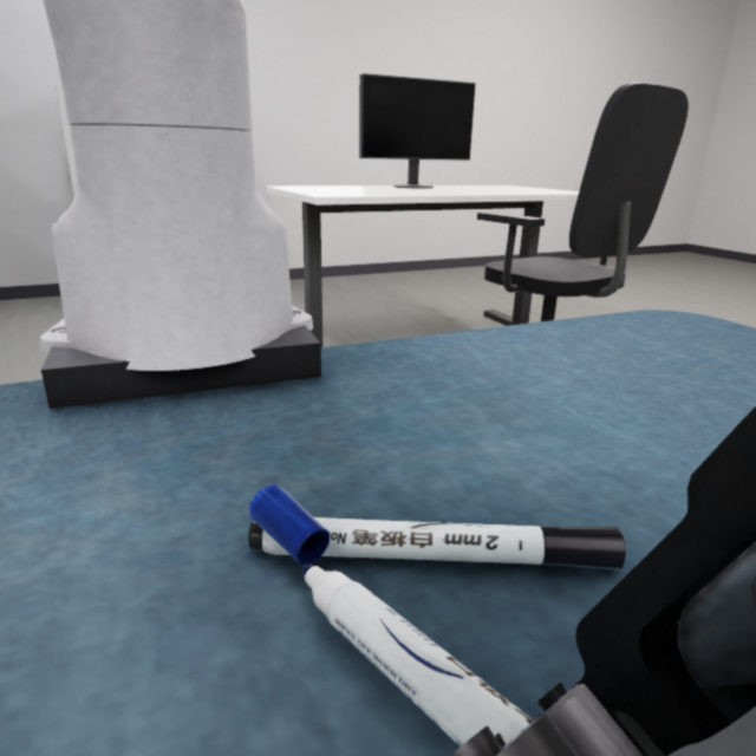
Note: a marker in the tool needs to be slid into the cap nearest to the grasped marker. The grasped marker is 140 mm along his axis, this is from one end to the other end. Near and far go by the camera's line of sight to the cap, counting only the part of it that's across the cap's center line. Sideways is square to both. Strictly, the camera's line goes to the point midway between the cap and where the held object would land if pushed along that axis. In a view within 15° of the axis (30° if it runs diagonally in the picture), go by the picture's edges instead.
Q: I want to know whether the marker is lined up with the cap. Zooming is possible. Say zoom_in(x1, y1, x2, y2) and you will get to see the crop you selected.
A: zoom_in(250, 510, 400, 660)
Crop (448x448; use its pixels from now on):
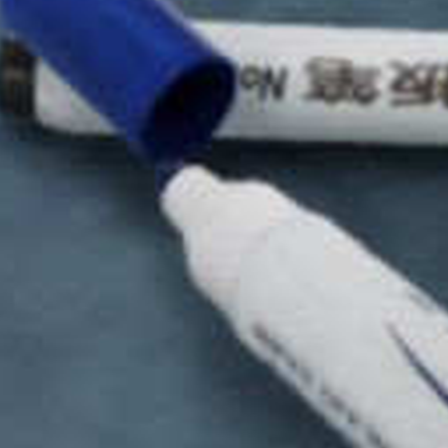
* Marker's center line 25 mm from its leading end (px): (279,273)
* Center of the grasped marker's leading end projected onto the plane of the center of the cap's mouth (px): (148,159)
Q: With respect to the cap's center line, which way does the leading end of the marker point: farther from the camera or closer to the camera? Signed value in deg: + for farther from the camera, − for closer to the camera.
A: 15
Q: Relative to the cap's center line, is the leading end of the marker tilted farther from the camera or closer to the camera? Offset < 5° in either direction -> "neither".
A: Farther
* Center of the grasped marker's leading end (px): (160,171)
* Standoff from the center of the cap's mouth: 2.4 mm
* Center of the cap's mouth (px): (190,110)
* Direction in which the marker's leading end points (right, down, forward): [-0.60, -0.17, 0.78]
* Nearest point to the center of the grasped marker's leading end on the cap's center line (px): (202,121)
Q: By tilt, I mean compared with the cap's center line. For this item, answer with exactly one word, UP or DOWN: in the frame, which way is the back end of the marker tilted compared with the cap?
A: UP
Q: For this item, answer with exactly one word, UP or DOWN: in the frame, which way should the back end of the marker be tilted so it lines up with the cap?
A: DOWN
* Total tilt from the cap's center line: 16°
